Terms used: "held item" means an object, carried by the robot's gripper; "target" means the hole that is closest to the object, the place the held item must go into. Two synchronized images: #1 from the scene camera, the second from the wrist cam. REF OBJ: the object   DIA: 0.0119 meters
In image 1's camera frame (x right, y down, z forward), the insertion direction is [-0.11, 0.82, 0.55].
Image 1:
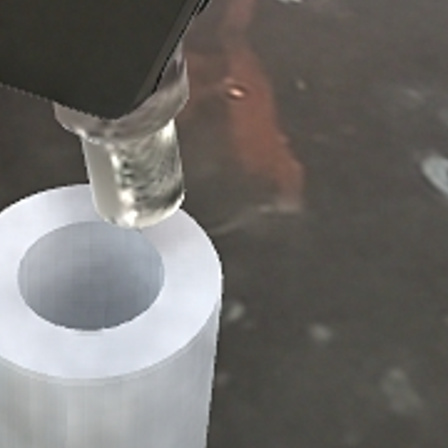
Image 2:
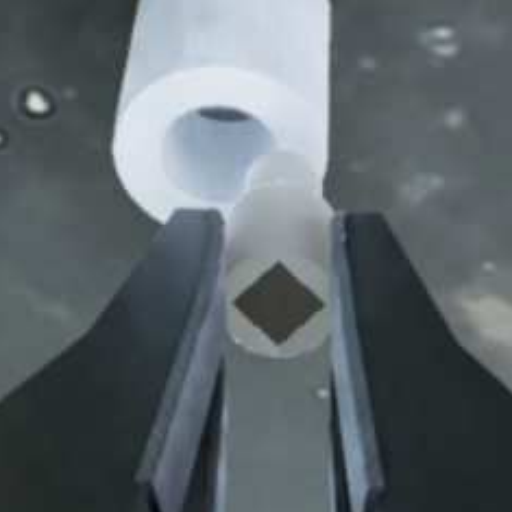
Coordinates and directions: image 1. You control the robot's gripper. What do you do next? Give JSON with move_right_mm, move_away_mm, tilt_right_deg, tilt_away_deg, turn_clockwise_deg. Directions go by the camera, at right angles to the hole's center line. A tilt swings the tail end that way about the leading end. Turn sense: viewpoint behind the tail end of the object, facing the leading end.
{"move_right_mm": -4.2, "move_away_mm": -6.0, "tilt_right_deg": 10, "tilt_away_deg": -6, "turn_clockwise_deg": 0}
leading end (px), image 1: (140, 200)
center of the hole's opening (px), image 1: (91, 273)
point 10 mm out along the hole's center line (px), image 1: (93, 192)
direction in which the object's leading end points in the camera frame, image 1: [0.08, 0.87, 0.48]
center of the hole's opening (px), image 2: (219, 154)
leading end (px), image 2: (283, 184)
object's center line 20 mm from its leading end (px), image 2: (279, 277)
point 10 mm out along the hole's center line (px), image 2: (213, 213)
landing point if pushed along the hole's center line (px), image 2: (284, 164)
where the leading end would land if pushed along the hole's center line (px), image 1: (139, 226)
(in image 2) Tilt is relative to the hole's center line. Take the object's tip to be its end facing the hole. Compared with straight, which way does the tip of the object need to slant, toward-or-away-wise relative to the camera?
Toward the camera
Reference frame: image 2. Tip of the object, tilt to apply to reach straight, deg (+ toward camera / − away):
12°
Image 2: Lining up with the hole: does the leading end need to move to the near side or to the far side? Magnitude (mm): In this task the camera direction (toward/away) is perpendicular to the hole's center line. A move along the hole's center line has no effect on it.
near side, 1 mm
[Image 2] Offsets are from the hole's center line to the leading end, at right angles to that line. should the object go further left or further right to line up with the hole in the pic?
further left
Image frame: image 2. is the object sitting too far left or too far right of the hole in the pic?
too far right
